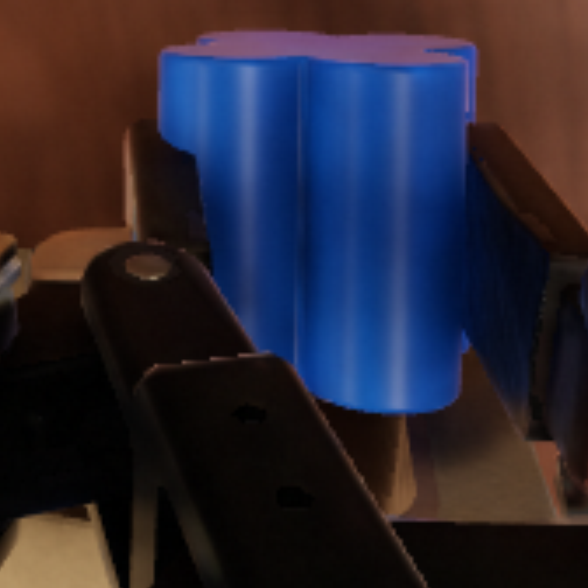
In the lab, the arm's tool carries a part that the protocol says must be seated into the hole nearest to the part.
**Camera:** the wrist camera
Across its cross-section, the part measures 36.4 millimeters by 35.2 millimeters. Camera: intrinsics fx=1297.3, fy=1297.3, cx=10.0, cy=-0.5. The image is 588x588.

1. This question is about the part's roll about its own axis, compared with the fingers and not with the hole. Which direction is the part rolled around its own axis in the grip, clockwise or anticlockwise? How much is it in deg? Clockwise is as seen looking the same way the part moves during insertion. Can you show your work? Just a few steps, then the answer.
Across its leading end, its midline runs from (177, 336) to (465, 373)
Square in the fingers, that would run from (173, 352) to (459, 356)
So it's rolled about 19° clockwise
So: clockwise, 19 degrees
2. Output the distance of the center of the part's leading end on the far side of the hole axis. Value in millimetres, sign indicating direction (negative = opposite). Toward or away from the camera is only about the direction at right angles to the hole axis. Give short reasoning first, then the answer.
Leading end at (315, 354), hole at (258, 424)
Gap along the axis ≈ 8.0 mm
Pushed straight in, it lands at (309, 410)
Its miss has a component of 22.7 px further from the camera
Scale that way ≈ 4.04 px/mm
Offset = 22.7 / 4.04 = 5.6 mm
So: 5.6
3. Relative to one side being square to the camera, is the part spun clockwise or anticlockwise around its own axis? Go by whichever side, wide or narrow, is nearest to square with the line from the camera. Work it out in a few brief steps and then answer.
Across its leading end, its midline runs from (177, 336) to (465, 373)
Square to the camera, that would run from (173, 343) to (465, 366)
So it's rolled about 9° clockwise
So: clockwise
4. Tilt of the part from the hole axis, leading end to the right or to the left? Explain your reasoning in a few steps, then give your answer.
Leading end at (315, 354)
30 mm back along its center line: (319, 122)
If it were straight, that would be at (341, 132)
The difference has a component of 22.6 px to the left
At about 8.29 px/mm, that's 22.6 / 8.29 = 2.7 mm
Its back end leans asin(2.7 / 30) = 5° that way, so its leading end points to the right
So: right
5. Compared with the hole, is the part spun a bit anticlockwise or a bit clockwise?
clockwise
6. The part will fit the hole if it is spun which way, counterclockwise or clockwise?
counterclockwise
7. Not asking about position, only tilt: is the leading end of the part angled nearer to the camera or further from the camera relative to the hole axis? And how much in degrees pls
nearer, 8 degrees
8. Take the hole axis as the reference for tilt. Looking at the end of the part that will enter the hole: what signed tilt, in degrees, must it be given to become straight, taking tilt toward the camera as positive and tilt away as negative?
-8°
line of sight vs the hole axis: 60 degrees
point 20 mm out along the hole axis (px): (274, 278)
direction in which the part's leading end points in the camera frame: [0.00, 1.00, 0.07]
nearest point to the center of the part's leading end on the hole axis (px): (264, 367)
